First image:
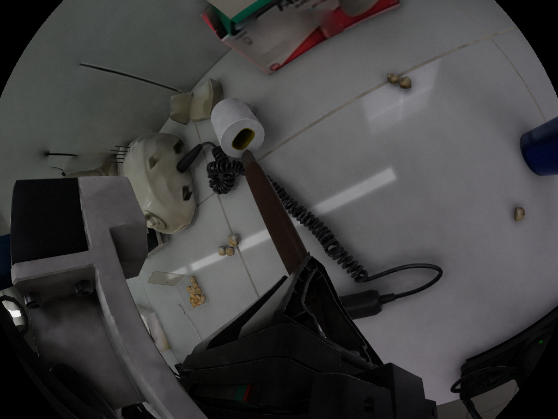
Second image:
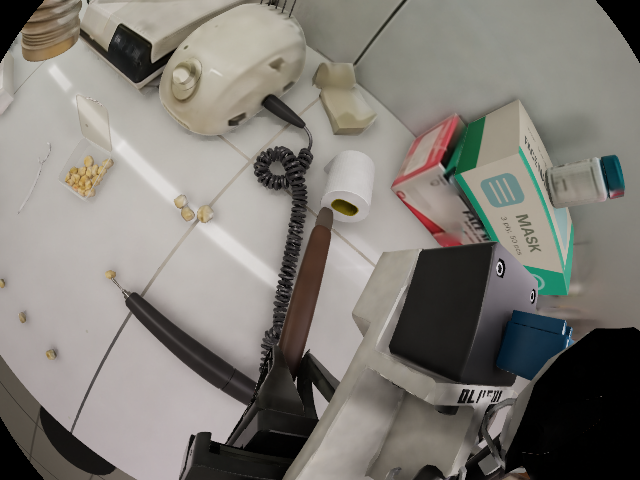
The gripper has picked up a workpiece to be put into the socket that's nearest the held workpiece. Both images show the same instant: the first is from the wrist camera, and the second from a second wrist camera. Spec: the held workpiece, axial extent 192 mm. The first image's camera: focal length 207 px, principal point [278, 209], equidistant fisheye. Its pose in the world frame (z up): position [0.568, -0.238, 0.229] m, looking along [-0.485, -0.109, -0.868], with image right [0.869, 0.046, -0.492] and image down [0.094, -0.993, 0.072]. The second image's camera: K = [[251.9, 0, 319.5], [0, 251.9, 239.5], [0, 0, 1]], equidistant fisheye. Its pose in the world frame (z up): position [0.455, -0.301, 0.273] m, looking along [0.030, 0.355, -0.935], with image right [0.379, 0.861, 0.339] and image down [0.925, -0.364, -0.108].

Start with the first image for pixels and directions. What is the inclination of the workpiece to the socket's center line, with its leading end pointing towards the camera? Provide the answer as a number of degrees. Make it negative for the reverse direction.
-1
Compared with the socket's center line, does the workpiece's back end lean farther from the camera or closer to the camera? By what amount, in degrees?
closer, 1°
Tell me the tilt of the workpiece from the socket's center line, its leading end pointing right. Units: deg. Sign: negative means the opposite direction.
1
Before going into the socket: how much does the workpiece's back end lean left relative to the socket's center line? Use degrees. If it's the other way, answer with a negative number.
1
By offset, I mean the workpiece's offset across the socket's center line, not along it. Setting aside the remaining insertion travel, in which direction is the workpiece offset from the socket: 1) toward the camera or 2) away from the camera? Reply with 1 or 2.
2
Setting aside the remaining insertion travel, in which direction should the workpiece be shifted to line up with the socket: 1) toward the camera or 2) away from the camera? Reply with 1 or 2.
1
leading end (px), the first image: [244, 152]
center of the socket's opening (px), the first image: [243, 139]
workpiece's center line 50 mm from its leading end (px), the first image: [260, 187]
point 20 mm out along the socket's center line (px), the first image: [249, 151]
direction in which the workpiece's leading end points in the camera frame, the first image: [-0.39, -0.76, 0.53]
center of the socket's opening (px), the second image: [344, 207]
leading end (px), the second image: [328, 208]
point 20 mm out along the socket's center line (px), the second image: [340, 226]
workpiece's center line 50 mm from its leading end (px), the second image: [315, 256]
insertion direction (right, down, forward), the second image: [0.22, -0.84, 0.50]
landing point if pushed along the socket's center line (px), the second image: [328, 207]
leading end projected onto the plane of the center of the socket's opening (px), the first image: [243, 151]
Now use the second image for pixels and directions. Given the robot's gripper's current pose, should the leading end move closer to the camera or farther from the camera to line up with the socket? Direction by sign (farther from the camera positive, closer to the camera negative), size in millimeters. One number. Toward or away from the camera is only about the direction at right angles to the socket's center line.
-5.0
